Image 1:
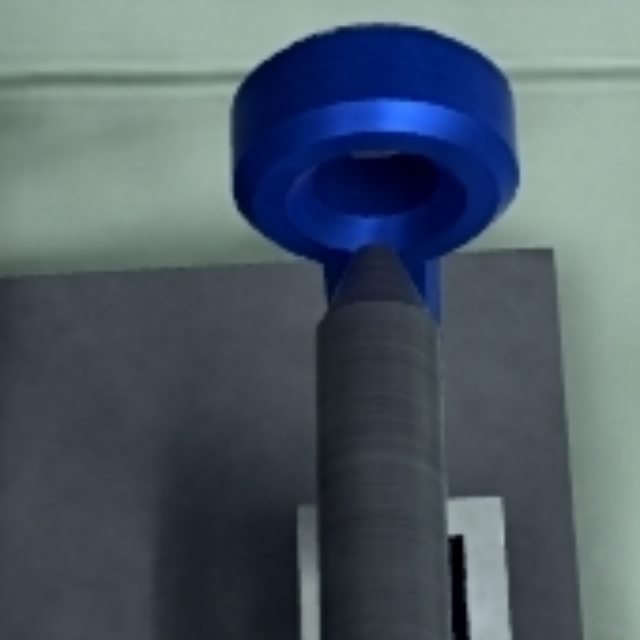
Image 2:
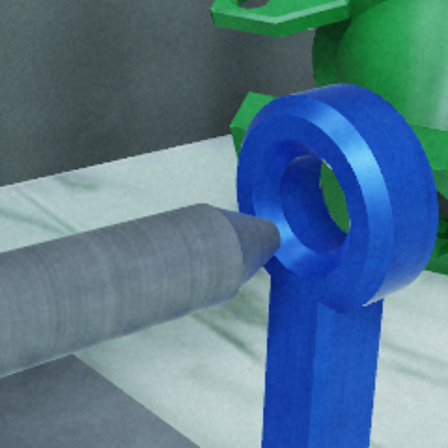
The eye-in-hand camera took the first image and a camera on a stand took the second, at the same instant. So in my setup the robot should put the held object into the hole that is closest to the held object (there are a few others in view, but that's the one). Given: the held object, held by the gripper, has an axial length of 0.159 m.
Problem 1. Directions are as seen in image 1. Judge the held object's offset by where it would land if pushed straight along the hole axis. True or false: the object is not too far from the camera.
False
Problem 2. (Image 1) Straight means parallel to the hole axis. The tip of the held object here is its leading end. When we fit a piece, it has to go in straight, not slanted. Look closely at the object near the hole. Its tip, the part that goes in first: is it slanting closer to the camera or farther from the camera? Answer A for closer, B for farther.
B
